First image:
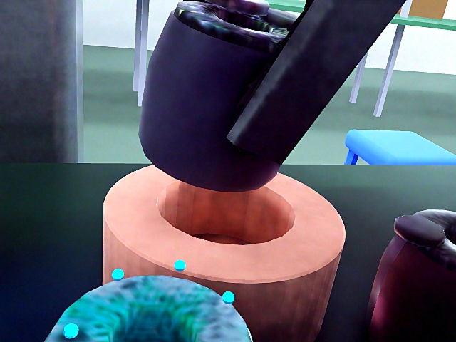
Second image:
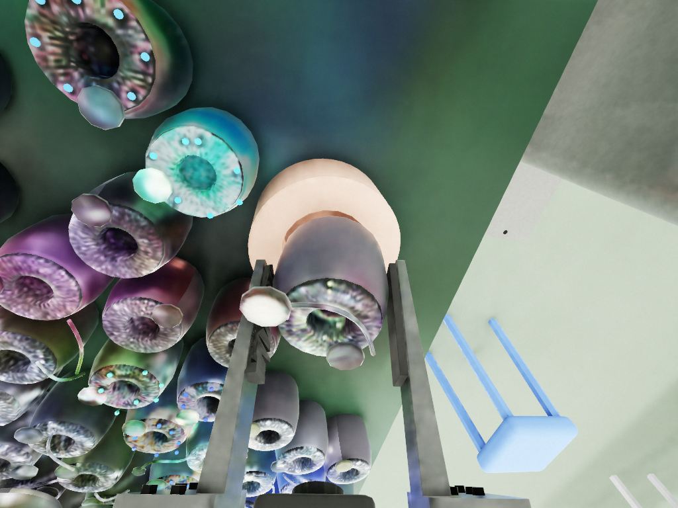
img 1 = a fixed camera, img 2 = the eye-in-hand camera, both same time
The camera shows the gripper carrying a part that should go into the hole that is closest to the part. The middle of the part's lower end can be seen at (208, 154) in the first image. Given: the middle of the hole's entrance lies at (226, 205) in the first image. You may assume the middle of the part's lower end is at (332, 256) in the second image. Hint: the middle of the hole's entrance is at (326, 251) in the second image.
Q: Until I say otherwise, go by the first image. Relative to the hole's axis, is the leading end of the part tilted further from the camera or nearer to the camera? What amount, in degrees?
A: 5° further
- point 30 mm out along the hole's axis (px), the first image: (236, 131)
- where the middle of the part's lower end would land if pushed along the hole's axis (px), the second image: (328, 237)
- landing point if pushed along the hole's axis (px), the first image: (202, 207)

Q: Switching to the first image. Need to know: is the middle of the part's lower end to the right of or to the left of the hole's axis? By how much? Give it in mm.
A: 8.8 mm left

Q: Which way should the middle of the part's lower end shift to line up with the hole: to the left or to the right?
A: right

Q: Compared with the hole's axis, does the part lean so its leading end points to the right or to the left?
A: left

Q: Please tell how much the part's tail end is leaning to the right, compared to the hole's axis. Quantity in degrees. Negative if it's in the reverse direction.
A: 8
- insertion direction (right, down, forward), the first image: [-0.12, 0.91, 0.40]
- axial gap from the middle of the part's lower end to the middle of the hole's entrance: 21.4 mm
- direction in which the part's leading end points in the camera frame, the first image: [-0.25, 0.85, 0.47]
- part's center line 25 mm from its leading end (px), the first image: (226, 88)
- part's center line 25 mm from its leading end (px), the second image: (330, 287)
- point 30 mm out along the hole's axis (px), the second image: (331, 280)

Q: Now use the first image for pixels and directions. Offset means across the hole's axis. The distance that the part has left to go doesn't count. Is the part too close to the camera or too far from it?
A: Too close

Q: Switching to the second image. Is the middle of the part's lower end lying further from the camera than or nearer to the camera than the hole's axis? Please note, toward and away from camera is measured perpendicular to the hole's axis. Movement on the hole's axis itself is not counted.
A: nearer

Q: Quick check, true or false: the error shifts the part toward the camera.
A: True

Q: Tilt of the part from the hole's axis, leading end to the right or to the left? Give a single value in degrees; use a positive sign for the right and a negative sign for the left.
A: 8
